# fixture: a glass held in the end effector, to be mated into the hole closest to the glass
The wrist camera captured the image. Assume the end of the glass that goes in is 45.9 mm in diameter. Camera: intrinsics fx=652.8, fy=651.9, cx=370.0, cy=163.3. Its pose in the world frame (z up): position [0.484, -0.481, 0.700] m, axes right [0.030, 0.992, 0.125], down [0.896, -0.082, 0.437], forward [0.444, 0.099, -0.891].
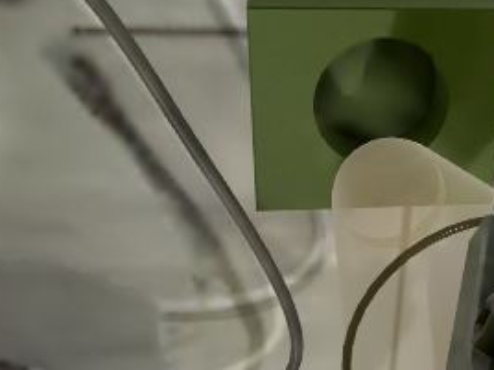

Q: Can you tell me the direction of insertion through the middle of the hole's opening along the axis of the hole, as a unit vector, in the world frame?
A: [0.00, 0.00, -1.00]
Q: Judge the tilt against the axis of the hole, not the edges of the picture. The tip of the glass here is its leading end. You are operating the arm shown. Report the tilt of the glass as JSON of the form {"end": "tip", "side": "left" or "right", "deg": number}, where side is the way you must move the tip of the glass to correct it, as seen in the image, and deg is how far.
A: {"end": "tip", "side": "right", "deg": 7}
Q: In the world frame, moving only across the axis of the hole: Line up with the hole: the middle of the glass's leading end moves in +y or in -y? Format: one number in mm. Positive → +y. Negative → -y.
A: -0.3
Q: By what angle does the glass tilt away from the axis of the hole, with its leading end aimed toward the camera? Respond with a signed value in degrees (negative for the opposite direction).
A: -3
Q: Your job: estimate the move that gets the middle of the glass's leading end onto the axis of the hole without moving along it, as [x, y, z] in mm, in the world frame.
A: [-30.2, -0.3, 0.0]
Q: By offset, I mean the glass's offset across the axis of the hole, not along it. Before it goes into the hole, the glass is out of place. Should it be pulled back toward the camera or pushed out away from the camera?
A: Pulled back
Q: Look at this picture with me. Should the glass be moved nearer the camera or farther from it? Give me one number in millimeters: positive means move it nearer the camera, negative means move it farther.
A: +29.1 mm
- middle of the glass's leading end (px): [386, 189]
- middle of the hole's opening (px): [382, 104]
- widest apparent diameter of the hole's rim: 137 px
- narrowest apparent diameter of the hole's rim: 127 px
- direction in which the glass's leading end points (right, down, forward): [-0.22, -0.35, 0.91]
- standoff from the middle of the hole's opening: 5.3 mm
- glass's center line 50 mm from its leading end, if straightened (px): [412, 271]
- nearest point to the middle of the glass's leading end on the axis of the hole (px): [384, 110]
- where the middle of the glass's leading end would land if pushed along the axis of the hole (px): [384, 182]
